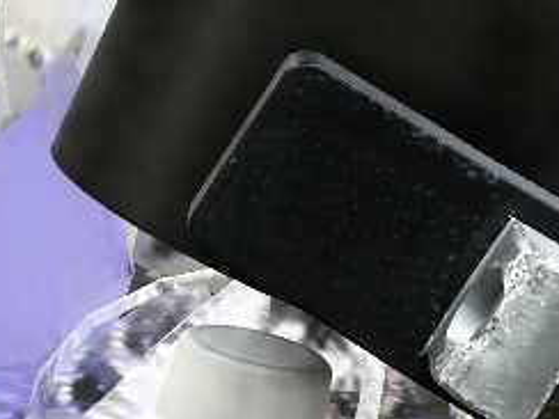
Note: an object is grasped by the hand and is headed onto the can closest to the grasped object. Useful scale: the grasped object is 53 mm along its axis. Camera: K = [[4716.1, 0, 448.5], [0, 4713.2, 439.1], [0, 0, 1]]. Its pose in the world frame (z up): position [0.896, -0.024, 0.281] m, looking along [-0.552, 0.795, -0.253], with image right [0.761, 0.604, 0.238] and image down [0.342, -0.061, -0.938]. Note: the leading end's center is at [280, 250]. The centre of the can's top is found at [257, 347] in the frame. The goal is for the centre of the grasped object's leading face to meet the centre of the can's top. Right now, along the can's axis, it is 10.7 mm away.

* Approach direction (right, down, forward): [-0.24, 0.94, 0.25]
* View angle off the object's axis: 80°
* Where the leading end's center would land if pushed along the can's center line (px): [257, 347]
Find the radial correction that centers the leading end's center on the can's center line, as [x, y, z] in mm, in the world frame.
[0.1, 0.0, 0.0]
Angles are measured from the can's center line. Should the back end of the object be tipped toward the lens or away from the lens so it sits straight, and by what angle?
Toward the lens, 3°
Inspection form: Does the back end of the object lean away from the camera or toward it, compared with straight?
The back end leans 3° away from the camera.
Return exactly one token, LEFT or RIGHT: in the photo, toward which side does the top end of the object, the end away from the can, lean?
RIGHT
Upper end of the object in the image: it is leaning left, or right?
right
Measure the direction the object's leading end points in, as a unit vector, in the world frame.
[-0.12, -0.15, -0.98]
